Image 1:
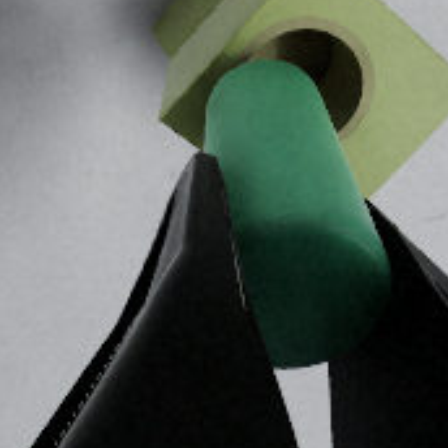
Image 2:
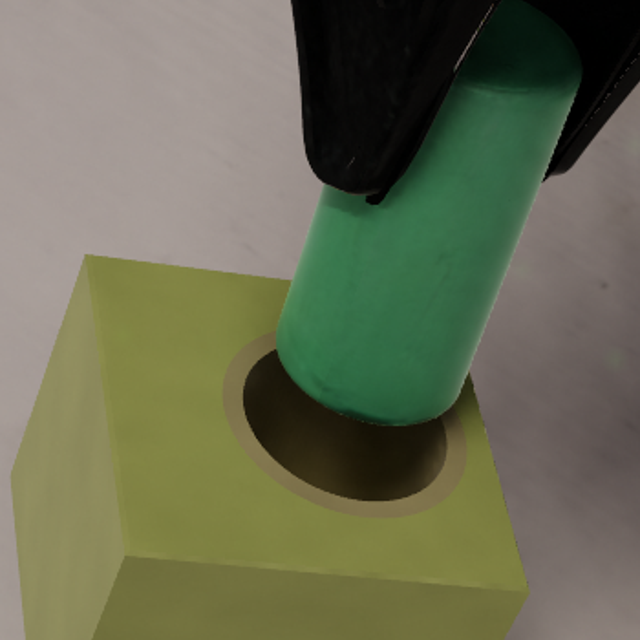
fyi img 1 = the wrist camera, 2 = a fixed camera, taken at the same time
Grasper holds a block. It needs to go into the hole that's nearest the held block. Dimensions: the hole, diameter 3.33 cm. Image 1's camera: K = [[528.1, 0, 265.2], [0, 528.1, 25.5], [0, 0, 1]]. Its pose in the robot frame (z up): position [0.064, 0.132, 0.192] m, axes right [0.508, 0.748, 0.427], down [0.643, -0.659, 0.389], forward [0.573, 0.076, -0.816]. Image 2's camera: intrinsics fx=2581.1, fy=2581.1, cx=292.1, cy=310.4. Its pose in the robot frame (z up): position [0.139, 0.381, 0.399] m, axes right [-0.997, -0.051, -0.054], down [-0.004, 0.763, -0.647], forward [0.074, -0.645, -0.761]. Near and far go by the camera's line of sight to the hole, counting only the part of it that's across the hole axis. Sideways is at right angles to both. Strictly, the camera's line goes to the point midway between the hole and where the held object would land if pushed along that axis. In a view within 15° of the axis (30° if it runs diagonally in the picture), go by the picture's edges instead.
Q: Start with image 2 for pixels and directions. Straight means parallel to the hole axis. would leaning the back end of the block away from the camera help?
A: no
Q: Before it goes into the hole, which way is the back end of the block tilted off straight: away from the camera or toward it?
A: The back end is tilted 3° away from the camera.
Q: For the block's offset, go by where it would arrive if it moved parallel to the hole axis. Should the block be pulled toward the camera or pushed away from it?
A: pulled
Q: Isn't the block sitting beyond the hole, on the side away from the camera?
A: Yes
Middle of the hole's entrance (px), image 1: [302, 89]
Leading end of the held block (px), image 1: [264, 110]
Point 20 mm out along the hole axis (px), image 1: [318, 119]
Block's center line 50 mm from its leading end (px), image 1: [287, 245]
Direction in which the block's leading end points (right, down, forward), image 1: [-0.08, -0.32, 0.94]
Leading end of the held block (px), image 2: [366, 364]
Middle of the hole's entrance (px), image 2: [345, 419]
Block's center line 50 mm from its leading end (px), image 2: [459, 103]
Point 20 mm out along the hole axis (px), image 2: [387, 326]
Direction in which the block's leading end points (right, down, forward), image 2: [-0.25, 0.77, 0.59]
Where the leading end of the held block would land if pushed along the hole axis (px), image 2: [362, 372]
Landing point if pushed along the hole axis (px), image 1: [263, 107]
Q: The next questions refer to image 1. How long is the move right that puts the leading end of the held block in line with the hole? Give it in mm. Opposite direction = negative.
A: +11.7
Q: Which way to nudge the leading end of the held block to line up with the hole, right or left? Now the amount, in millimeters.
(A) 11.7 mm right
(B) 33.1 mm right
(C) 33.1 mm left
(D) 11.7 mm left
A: A
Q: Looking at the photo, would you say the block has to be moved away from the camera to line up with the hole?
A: No
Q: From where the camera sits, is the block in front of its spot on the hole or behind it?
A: behind
